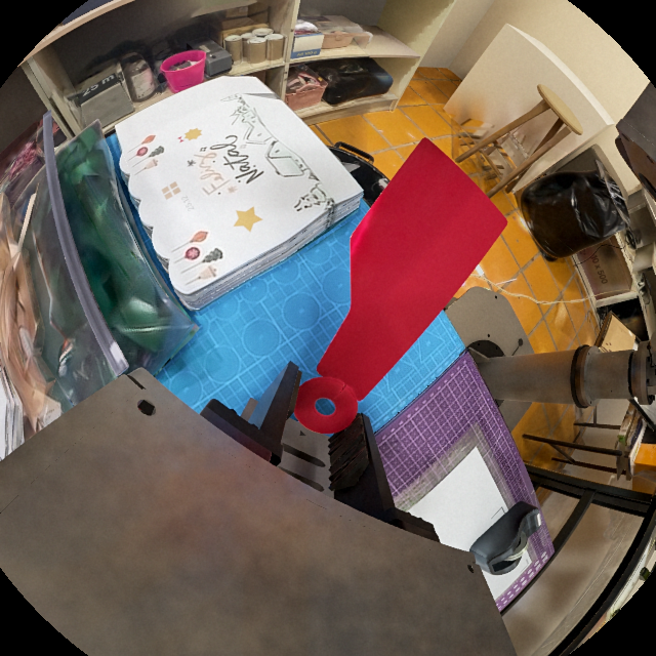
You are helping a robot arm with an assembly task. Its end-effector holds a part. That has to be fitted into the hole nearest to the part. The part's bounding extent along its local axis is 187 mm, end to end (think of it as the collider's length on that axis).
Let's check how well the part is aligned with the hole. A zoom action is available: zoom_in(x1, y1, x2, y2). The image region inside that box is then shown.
zoom_in(130, 200, 470, 540)
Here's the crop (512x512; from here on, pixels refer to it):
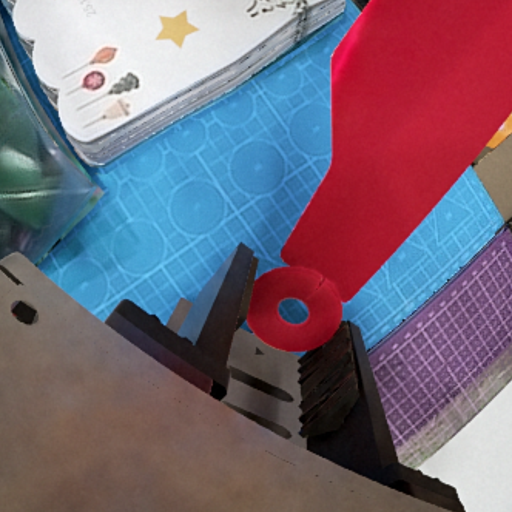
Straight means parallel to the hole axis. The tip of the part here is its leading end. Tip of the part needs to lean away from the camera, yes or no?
Yes
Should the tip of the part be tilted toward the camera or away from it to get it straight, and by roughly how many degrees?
Away from the camera, 6°
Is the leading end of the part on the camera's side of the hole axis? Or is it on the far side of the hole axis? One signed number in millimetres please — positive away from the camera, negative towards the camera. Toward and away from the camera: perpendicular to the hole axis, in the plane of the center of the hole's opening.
-4.7
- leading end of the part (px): x=270, y=346
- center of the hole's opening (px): x=253, y=382
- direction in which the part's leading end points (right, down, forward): [-0.50, 0.85, 0.14]
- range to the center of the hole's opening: 19.2 cm
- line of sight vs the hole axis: 51°
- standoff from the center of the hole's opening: 24.3 mm
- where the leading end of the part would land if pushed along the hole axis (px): x=244, y=383
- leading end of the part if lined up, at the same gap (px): x=280, y=345
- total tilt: 6°
